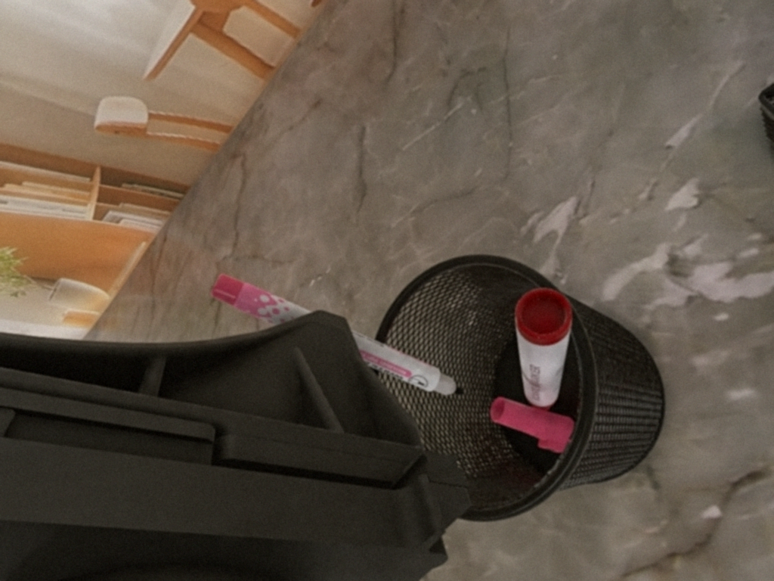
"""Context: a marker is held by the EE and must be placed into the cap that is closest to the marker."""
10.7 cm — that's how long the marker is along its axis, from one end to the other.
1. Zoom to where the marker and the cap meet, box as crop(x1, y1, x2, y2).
crop(380, 320, 540, 480)
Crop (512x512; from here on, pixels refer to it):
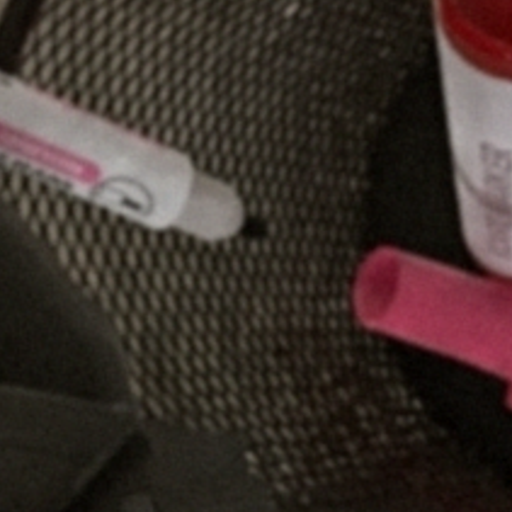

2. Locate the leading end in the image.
[268, 235]

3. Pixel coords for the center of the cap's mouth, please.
[376, 286]

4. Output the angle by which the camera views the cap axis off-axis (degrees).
57°

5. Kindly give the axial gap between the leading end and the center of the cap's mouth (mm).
17.4 mm

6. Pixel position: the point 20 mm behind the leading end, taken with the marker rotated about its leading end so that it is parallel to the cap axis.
[133, 188]

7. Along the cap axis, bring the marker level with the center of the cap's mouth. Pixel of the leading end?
[380, 274]

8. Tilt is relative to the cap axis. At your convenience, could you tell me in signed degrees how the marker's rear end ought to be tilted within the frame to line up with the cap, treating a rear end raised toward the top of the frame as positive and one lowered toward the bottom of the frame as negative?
-4°

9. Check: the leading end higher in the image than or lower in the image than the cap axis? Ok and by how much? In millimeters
higher, 1.6 mm

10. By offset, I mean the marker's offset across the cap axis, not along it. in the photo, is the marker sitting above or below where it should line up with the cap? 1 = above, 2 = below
1

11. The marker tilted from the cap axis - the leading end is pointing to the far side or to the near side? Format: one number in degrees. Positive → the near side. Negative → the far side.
-1

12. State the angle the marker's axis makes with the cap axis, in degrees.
4°
